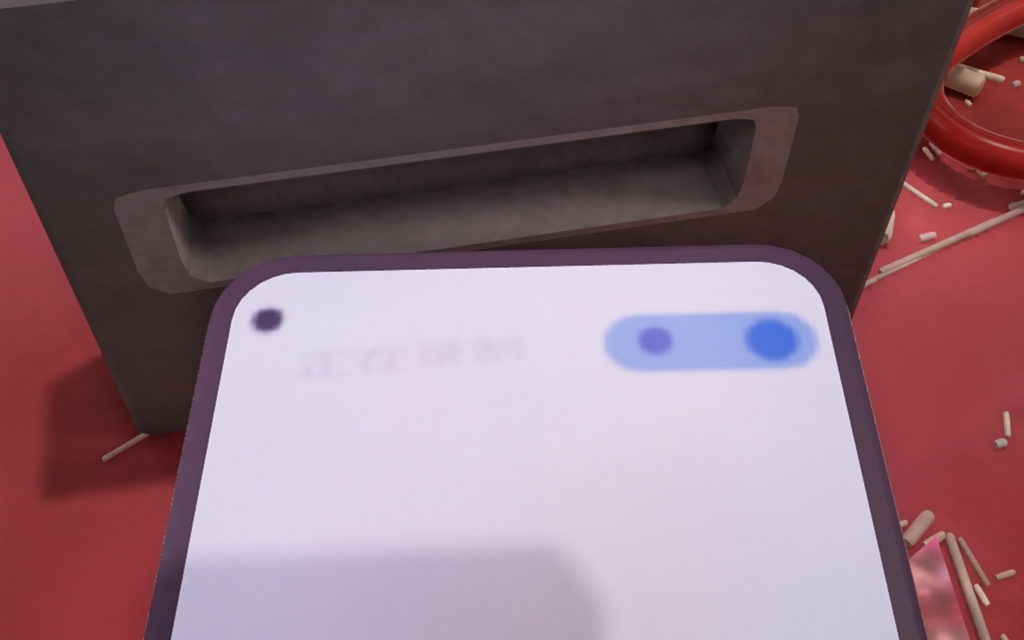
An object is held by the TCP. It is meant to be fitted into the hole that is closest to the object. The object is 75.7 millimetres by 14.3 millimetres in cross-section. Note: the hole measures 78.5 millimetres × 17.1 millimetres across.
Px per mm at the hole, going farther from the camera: 5.2
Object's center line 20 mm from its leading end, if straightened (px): (561, 407)
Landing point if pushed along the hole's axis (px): (503, 197)
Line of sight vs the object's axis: 49.8 deg
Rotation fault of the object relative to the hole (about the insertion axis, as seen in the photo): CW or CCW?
CCW
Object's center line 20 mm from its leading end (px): (528, 411)
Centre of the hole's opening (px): (471, 201)
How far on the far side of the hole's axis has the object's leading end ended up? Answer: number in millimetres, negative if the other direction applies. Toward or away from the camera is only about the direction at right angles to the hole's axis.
+1
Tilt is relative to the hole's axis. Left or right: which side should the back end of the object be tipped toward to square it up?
Right
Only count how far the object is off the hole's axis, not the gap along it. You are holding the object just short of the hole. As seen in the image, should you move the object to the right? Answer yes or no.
No
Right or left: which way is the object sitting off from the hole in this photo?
right
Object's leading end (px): (526, 280)
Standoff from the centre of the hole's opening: 15 mm
